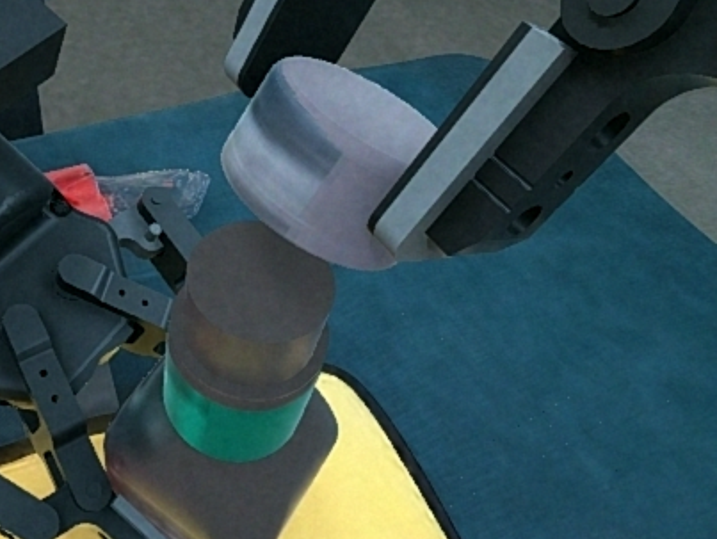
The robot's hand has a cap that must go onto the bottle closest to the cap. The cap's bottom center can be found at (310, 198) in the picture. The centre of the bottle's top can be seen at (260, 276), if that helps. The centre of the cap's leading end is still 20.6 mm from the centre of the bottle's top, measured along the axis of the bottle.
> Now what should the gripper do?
Tilt the cap's top 16 degrees left and 21 degrees towards the camera, pivoting on its bottom. Move the cap 5.3 mm left and 6.3 mm towards the camera. Then push it straight on.
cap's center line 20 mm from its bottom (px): (370, 113)
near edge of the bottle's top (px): (241, 338)
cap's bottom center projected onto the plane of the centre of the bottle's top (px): (290, 261)
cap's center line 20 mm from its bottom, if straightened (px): (335, 121)
